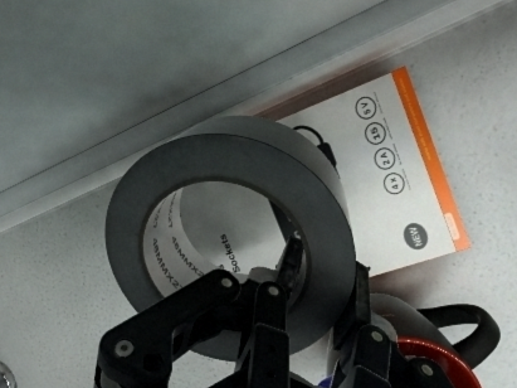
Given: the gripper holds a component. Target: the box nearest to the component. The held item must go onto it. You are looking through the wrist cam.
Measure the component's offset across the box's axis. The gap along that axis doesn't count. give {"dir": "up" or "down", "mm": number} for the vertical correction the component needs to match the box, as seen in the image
{"dir": "down", "mm": 5}
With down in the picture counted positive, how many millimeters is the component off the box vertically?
-5 mm
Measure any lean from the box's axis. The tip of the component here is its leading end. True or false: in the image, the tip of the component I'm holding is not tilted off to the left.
True
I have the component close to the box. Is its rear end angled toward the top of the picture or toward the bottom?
Bottom
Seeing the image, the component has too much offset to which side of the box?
The left
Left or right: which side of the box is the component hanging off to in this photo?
left
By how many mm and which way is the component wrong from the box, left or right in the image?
30 mm left
